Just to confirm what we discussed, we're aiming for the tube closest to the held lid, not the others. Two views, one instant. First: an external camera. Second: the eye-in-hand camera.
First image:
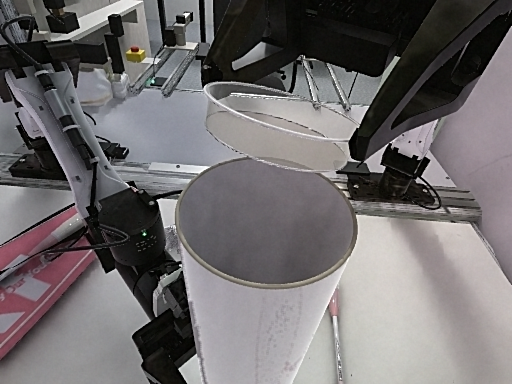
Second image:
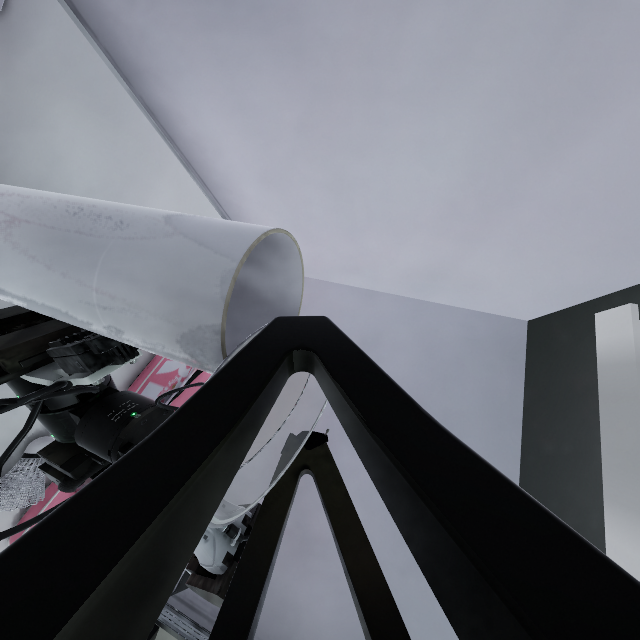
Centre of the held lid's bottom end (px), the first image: (276, 137)
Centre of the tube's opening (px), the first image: (267, 207)
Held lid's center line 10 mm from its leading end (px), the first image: (283, 114)
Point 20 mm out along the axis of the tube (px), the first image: (273, 162)
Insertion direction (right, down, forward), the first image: [-0.07, 0.75, 0.66]
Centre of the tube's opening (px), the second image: (275, 310)
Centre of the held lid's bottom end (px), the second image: (268, 393)
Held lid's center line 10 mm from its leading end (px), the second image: (289, 408)
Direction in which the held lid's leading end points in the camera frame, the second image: [-0.83, -0.36, 0.42]
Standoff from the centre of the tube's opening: 10.3 mm
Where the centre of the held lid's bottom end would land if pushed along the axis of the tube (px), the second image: (244, 385)
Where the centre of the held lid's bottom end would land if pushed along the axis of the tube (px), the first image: (274, 157)
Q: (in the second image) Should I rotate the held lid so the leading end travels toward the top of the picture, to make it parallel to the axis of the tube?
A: No
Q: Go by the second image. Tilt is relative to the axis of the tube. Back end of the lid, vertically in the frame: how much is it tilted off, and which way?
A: 11°, down
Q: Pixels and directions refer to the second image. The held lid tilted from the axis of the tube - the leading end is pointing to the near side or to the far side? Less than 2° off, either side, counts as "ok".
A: Far side
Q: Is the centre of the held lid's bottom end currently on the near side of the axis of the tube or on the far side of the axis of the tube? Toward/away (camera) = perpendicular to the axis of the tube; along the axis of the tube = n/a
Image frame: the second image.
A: Near side
